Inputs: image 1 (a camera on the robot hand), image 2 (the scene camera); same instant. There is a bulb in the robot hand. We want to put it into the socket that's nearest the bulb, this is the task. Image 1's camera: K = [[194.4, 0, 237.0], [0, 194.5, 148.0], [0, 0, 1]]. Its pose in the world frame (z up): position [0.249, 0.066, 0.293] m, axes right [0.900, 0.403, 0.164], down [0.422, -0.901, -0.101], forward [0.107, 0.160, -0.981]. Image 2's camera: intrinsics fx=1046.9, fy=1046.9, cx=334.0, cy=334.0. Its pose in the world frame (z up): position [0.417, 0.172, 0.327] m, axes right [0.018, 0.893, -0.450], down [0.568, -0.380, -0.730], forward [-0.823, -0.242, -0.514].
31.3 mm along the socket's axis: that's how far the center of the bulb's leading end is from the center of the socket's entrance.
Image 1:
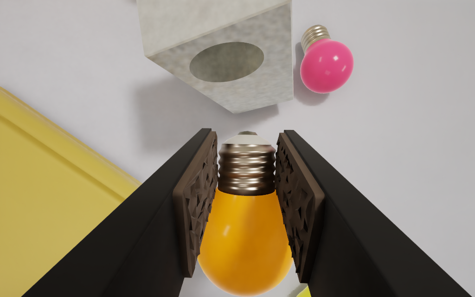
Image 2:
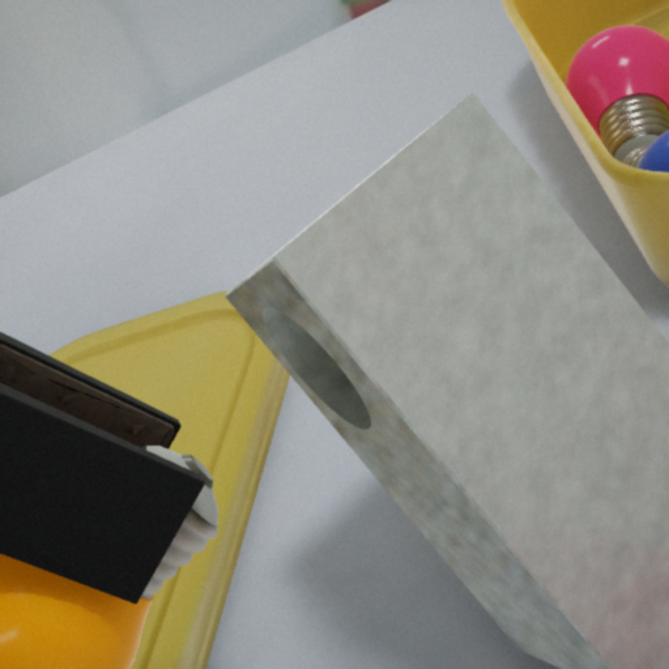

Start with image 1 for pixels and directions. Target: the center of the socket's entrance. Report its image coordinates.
x=227, y=65
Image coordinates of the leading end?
x=247, y=130
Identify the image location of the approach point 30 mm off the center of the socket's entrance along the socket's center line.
x=238, y=130
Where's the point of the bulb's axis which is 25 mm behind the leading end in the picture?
x=246, y=188
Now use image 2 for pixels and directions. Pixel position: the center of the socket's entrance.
x=315, y=369
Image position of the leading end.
x=204, y=465
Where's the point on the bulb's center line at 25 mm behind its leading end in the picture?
x=109, y=550
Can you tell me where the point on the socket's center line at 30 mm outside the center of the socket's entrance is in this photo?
x=208, y=463
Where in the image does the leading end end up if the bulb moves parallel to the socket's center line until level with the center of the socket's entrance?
x=318, y=365
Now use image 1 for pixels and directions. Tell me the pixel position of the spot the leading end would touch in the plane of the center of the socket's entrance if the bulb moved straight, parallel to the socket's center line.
x=235, y=62
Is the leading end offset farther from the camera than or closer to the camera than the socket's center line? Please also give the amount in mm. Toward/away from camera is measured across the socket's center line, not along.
1.6 mm closer
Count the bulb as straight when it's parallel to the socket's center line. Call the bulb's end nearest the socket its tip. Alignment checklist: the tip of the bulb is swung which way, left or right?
right
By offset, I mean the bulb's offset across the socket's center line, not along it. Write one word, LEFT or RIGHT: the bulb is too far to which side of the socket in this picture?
RIGHT
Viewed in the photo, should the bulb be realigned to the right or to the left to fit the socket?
Left
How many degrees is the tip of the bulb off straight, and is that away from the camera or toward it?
5°, toward the camera
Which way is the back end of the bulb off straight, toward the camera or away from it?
Away from the camera, by 5°.
